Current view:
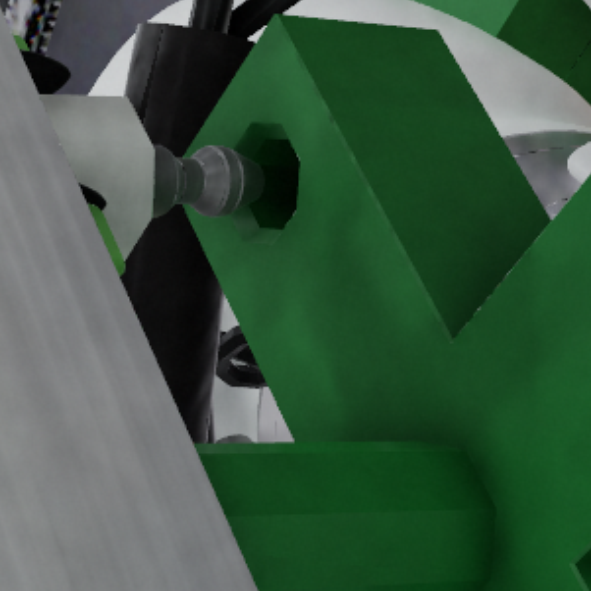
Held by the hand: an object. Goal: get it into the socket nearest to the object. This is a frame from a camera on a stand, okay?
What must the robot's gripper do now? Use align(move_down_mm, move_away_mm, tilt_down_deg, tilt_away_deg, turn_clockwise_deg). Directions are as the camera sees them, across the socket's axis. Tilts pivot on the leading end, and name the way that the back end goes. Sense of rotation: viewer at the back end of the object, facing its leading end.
align(0.1, -0.1, -2, 1, 0)
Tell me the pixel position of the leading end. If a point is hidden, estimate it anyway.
[255, 181]
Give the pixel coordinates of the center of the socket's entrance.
[261, 183]
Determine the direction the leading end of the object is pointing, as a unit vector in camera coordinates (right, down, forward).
[0.88, -0.03, 0.48]
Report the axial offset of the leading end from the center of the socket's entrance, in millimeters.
0.8
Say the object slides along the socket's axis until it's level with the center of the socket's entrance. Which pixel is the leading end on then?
[261, 181]
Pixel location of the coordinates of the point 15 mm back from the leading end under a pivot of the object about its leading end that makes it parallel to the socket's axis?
[127, 174]
